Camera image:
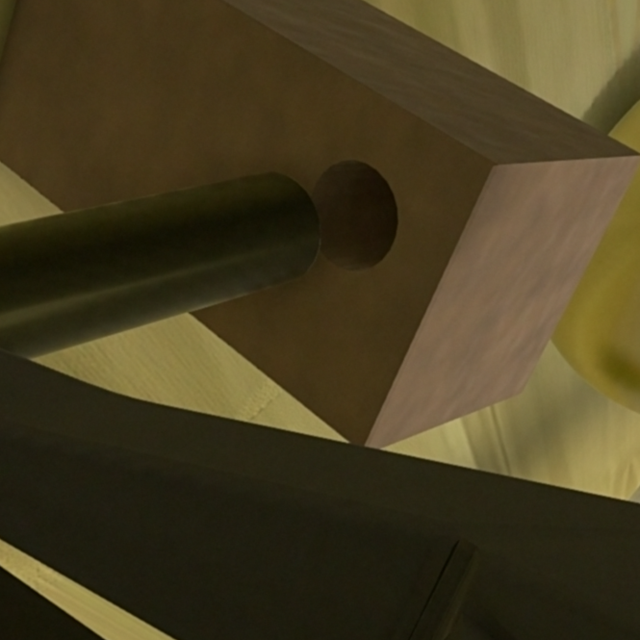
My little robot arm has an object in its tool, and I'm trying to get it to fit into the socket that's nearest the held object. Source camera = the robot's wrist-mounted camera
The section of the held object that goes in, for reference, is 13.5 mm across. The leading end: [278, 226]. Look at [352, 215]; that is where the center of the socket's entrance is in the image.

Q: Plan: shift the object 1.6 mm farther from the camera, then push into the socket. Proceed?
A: Not yet. That move goes the wrong way. Tilt the object's tail end 6° up in the image, pivoting on its leading end. Move the object 1.6 mm closer to the camera. Then push it straight in.
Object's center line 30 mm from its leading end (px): [95, 277]
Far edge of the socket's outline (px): [308, 220]
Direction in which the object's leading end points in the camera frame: [0.58, -0.21, 0.79]
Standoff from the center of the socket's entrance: 12.9 mm
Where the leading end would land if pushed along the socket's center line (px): [342, 219]
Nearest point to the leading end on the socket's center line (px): [288, 223]
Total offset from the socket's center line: 1.6 mm
